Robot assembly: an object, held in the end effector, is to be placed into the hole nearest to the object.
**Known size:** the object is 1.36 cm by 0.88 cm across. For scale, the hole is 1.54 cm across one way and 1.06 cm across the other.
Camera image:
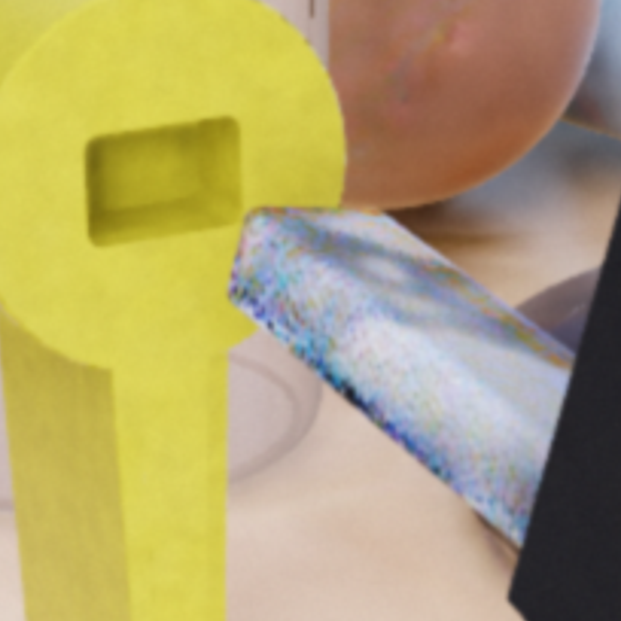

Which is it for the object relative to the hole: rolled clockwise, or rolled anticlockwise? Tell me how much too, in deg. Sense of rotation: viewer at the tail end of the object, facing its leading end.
12.2° clockwise
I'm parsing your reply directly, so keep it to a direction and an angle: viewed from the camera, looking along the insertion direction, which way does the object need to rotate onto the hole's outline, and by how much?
counterclockwise 12.2°
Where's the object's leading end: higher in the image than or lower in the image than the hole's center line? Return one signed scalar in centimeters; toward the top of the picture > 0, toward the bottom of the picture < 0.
0.15
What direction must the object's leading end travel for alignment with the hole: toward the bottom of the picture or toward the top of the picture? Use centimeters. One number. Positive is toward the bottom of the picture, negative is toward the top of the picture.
0.15
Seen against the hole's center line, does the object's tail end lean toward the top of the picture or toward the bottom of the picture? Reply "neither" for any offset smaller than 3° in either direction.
Down
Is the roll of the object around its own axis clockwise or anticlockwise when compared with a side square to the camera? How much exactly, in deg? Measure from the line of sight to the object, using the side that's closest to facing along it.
30.8° anticlockwise
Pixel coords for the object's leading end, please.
(299, 251)
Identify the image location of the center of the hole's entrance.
(164, 181)
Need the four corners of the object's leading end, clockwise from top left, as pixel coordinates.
(242, 201), (379, 203), (354, 299), (218, 299)
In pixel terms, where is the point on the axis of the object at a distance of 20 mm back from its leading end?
(432, 356)
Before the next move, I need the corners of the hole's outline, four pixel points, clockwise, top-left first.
(83, 137), (239, 113), (243, 224), (88, 249)
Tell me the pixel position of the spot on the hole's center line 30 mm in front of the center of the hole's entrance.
(305, 276)
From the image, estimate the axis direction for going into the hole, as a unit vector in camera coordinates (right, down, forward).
[-0.37, -0.28, 0.89]
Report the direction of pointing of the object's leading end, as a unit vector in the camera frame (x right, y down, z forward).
[-0.46, -0.40, 0.79]
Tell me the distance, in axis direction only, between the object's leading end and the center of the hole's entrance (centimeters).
2.78
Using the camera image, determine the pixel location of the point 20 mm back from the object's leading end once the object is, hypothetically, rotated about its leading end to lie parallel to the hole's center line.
(411, 324)
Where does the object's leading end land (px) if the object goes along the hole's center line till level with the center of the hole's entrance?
(168, 165)
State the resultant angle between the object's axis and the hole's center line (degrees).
10.4
